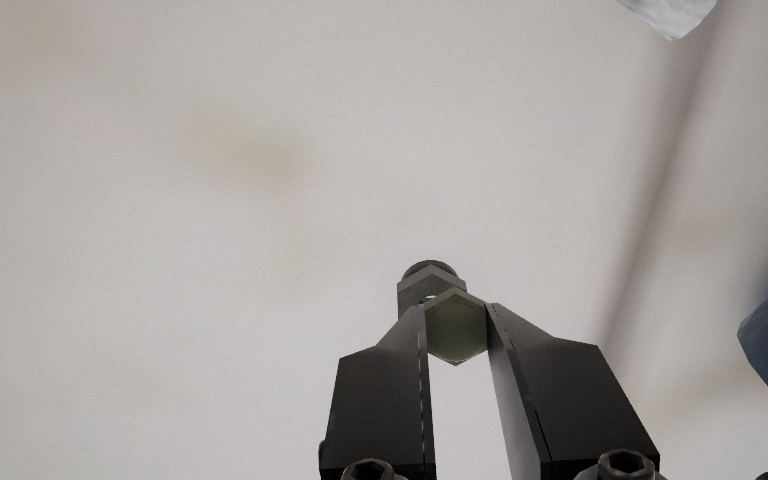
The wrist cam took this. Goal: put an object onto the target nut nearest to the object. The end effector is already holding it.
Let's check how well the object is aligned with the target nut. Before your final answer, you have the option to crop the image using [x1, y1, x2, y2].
[350, 230, 530, 410]
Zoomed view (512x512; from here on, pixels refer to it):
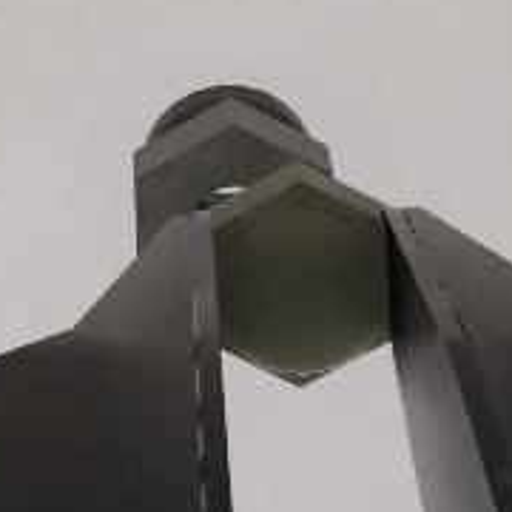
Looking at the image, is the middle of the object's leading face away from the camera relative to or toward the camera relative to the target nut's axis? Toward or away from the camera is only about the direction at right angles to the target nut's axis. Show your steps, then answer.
Leading end at [296, 258], target nut at [236, 232]
Gap along the axis ≈ 8.3 mm
Pushed straight on, it lands at [287, 204]
Its miss has a component of 22.0 px toward the camera
Scale that way ≈ 12.85 px/mm
Offset = 22.0 / 12.85 = 1.7 mm
Answer: toward
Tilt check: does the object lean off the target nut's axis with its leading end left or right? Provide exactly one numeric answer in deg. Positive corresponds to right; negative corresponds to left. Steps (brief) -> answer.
Leading end at [296, 258]
10 mm back along its center line: [308, 331]
If it were straight, that would be at [308, 332]
The difference has a component of 0.0 px left
At about 16.24 px/mm, that's 0.0 / 16.24 = 0.0 mm
Its rear end leans asin(0.0 / 10) = 0° that way
Answer: 0
